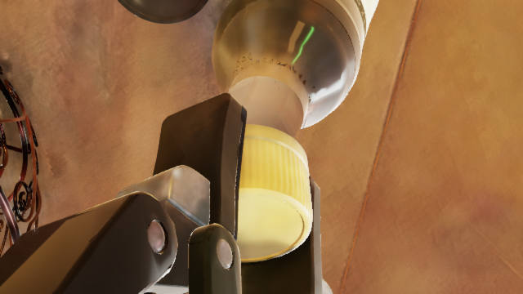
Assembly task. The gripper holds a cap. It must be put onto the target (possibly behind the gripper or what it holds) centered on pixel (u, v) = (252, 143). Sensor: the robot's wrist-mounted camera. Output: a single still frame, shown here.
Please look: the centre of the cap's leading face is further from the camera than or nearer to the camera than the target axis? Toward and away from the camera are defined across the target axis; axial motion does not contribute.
nearer
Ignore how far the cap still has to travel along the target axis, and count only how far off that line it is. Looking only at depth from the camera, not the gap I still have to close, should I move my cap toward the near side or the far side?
Toward the far side.
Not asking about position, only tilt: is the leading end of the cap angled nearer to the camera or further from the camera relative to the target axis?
nearer
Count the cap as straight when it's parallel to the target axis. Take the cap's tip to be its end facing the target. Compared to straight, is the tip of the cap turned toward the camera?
Yes
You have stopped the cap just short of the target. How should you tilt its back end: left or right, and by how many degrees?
Left, 16°
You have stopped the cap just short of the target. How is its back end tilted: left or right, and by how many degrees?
Right, 16°
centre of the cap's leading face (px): [244, 167]
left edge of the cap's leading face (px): [181, 158]
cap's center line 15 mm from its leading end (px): [245, 213]
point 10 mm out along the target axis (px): [245, 163]
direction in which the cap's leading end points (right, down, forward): [-0.03, -0.73, 0.68]
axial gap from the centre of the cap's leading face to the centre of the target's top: 15.0 mm
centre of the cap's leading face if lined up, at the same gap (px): [241, 174]
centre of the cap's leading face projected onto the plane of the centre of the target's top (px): [255, 137]
